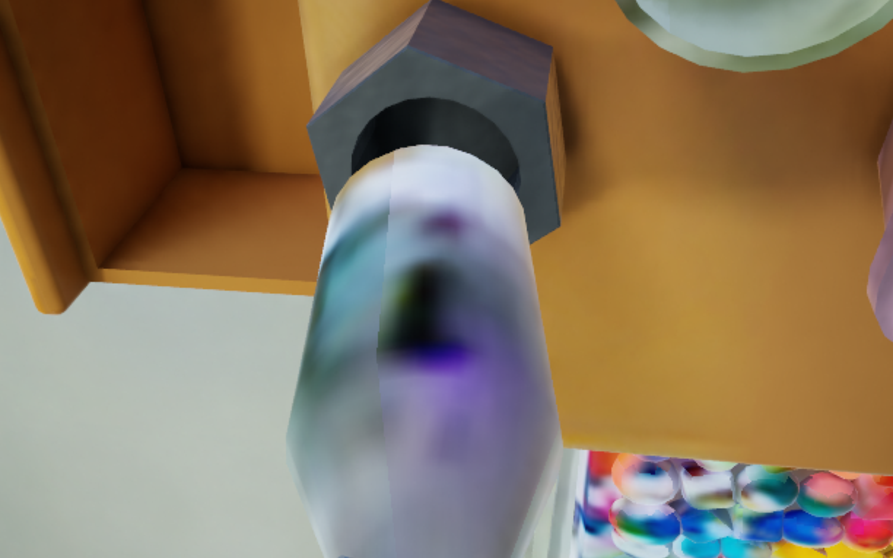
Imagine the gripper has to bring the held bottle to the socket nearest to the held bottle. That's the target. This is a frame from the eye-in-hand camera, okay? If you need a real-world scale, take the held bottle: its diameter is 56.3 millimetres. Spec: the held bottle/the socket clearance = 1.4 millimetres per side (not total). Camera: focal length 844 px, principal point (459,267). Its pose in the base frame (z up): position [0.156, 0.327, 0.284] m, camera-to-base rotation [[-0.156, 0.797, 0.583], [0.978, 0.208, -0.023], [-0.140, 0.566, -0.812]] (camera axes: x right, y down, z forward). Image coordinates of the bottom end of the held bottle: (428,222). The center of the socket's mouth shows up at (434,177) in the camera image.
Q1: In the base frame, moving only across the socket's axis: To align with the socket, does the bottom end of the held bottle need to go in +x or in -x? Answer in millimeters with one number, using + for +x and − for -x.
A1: 11.0
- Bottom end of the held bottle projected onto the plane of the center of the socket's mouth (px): (450,152)
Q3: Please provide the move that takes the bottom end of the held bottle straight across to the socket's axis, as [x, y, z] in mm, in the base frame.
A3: [11.0, -4.0, 0.0]
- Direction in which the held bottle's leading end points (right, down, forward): [-0.02, -0.56, 0.83]
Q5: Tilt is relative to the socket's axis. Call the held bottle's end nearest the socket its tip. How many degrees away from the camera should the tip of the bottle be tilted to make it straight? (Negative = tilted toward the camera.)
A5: -3°
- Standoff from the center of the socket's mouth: 45.4 mm
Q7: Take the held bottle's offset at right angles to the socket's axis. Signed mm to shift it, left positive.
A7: 2.4 mm
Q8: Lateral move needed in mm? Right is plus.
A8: -2.4 mm
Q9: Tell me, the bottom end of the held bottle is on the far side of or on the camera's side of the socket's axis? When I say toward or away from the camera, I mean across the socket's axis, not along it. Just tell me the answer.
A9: Camera's side
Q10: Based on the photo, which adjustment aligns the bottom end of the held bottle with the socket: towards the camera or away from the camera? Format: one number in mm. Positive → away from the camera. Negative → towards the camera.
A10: 11.5
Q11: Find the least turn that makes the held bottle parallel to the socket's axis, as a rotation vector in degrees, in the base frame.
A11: [9, 2, 0]
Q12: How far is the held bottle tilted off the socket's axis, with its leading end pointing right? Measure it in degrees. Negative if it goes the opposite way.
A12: -9
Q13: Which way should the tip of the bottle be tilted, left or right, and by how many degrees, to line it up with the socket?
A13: Right, 9 degrees
